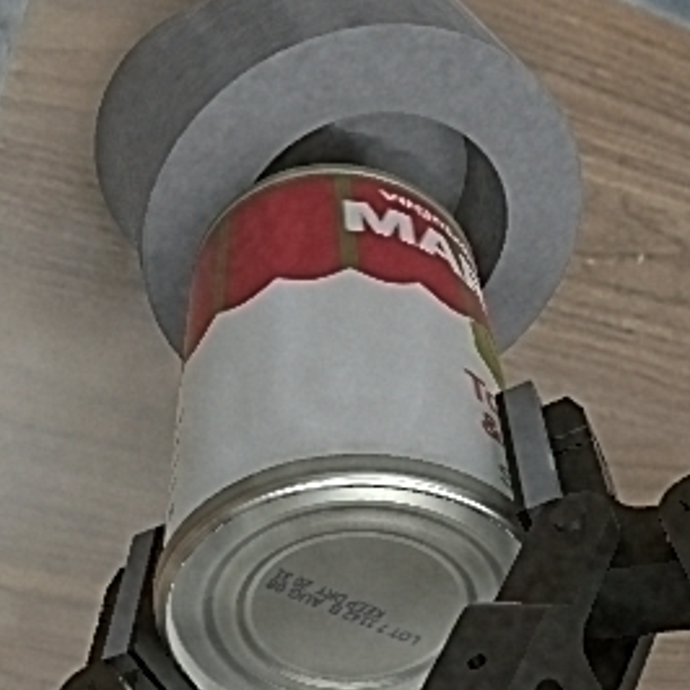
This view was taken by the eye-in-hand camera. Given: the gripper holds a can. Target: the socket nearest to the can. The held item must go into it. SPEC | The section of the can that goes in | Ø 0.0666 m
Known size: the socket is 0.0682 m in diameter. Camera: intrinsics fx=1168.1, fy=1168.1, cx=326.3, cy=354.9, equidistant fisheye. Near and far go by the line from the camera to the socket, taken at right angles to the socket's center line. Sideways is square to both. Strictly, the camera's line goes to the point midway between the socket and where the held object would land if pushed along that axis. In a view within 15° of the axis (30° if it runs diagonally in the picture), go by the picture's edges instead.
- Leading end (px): (333,290)
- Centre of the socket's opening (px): (372,241)
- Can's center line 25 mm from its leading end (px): (337,353)
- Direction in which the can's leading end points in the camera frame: [-0.03, -0.58, 0.81]
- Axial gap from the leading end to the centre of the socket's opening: 7.8 mm
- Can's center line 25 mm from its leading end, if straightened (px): (361,353)
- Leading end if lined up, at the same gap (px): (382,259)
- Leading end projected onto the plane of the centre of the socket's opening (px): (325,272)
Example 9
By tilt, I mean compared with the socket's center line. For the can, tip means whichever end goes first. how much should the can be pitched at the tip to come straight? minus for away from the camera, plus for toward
+6°
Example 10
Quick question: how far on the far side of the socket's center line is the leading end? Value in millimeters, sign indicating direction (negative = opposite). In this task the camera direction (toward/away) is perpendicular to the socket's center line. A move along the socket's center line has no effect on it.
2.0
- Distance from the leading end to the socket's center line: 13.4 mm
